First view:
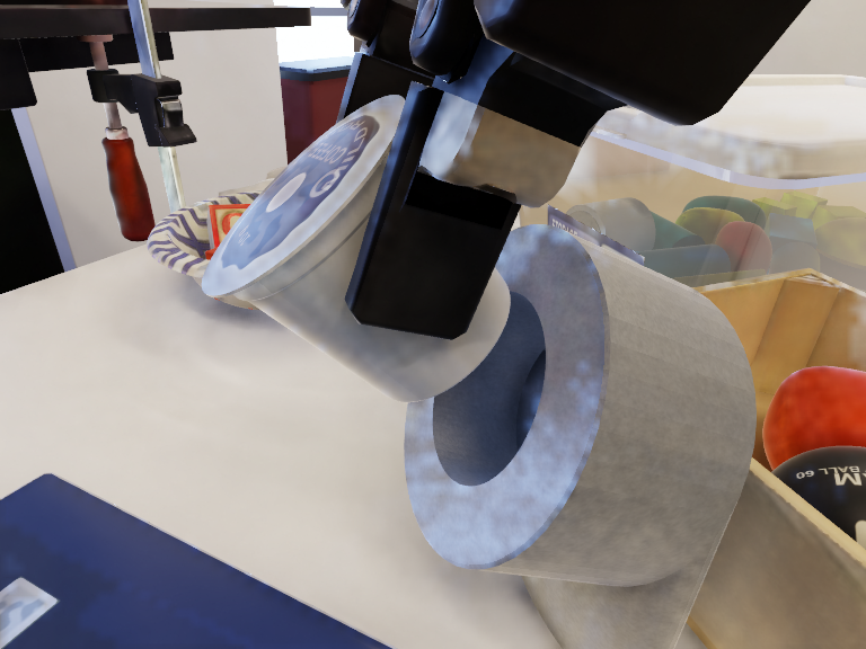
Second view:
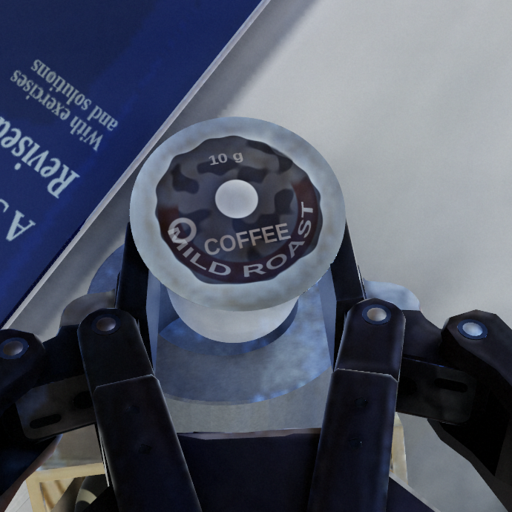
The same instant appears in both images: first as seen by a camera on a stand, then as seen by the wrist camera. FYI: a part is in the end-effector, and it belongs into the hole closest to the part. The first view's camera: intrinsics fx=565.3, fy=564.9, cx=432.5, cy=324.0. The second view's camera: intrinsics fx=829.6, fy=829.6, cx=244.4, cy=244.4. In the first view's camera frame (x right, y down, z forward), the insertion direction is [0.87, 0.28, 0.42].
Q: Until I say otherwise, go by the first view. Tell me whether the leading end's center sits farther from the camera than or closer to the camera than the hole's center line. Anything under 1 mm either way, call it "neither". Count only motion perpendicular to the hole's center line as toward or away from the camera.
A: neither
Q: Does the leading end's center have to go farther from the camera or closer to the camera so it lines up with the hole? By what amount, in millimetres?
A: 0.5 mm farther
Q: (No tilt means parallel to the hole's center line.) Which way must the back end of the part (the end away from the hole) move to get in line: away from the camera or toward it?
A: Away from the camera
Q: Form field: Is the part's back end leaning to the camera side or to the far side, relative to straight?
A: The back end leans 12° to the camera side.
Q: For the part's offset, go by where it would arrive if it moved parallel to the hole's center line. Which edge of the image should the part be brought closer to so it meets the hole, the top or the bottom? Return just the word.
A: bottom
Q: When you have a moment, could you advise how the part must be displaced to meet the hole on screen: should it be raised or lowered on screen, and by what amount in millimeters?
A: Lowered, 8.5 mm
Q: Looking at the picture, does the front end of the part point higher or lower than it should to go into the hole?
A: lower
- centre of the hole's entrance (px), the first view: (481, 385)
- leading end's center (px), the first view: (441, 335)
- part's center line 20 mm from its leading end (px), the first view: (385, 277)
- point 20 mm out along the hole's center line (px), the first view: (407, 364)
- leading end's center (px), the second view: (233, 280)
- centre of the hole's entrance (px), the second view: (221, 297)
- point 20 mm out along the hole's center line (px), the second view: (221, 246)
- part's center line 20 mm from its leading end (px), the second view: (235, 252)
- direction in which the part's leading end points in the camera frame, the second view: [-0.04, 0.41, 0.91]
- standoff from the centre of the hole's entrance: 14.1 mm
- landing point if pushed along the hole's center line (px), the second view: (232, 315)
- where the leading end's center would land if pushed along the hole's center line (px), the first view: (492, 350)
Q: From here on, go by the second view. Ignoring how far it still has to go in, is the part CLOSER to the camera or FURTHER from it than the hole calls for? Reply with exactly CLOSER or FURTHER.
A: CLOSER
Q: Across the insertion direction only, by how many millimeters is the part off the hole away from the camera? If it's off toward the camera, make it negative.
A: -7.8 mm
